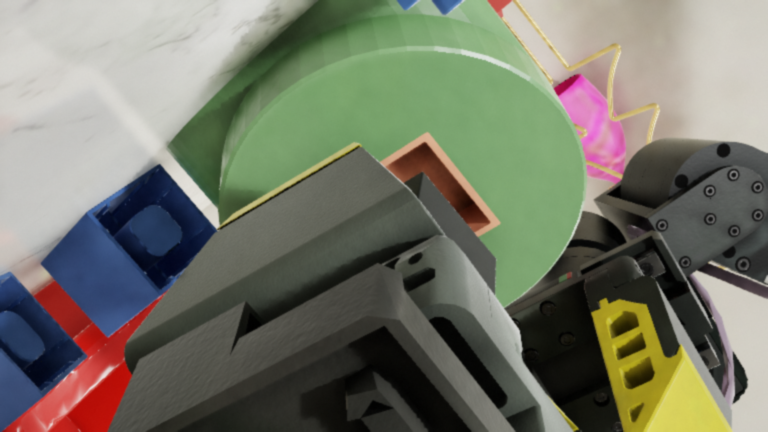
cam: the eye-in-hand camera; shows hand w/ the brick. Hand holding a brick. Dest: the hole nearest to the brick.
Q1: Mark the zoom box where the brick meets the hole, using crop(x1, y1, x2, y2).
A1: crop(240, 70, 540, 370)
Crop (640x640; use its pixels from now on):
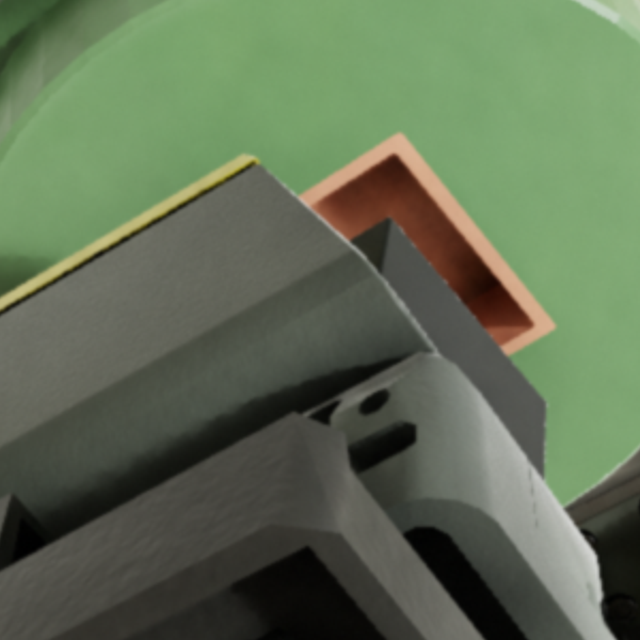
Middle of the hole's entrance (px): (354,312)
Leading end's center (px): (364,371)
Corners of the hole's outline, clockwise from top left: (165,298), (395,152), (536,325), (319,452)
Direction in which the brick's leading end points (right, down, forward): [0.14, -0.56, 0.82]
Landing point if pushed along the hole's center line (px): (351,313)
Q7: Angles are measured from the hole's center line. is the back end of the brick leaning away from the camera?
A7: no
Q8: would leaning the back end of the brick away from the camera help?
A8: yes
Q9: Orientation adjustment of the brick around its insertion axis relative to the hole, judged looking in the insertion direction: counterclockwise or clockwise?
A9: clockwise
